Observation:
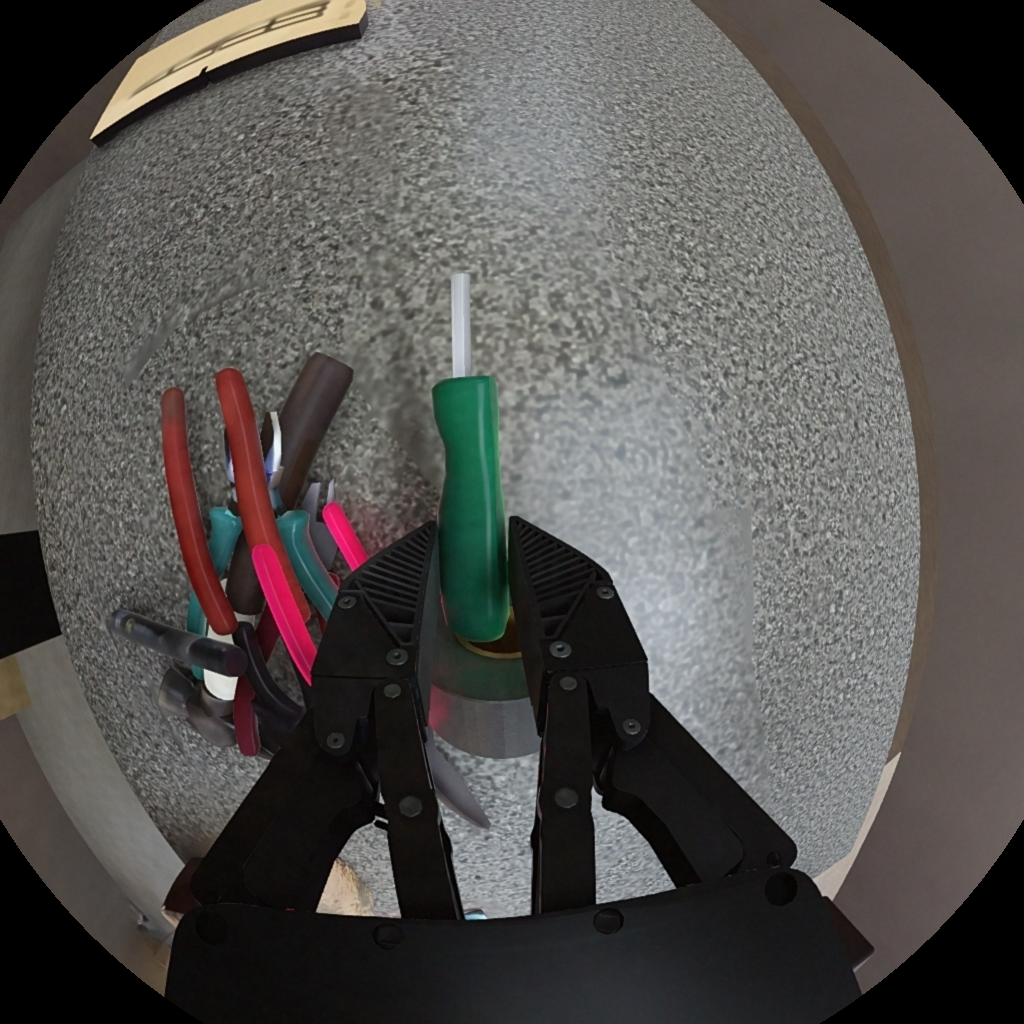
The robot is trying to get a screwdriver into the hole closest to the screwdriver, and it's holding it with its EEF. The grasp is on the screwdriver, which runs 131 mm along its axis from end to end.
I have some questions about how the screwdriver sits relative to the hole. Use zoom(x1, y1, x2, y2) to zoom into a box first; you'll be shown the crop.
zoom(280, 320, 680, 720)
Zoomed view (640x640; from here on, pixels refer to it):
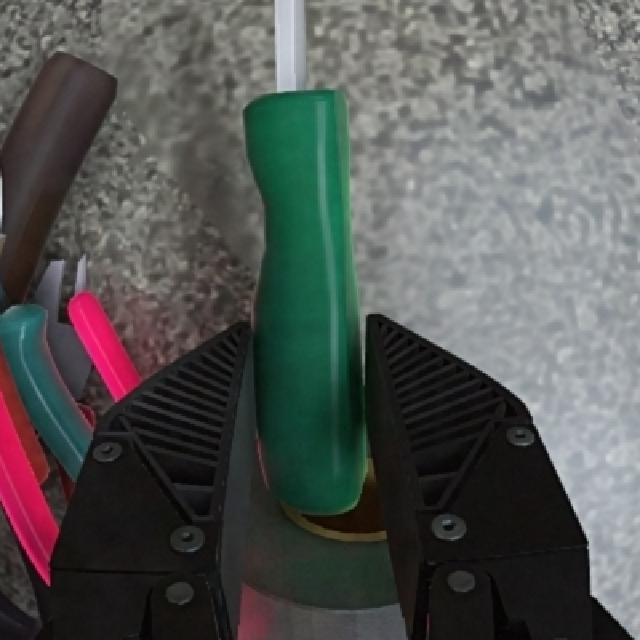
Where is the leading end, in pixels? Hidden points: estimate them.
[322, 504]
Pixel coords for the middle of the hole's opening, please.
[350, 496]
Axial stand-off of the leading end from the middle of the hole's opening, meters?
0.0018 m
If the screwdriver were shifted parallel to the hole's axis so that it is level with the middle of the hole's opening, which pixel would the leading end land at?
[323, 509]
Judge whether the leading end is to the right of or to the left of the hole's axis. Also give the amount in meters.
Left, 0.0070 m
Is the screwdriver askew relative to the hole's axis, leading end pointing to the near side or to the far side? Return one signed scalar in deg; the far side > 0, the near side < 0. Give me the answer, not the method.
-12
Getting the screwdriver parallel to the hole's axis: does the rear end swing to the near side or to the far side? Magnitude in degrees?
Near side, 12°
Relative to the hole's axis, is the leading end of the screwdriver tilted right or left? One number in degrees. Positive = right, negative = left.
1
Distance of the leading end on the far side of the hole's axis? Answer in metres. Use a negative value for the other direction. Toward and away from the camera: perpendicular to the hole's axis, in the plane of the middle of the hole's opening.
-0.0045
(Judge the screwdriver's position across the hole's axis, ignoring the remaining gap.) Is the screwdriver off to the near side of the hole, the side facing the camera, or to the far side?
near
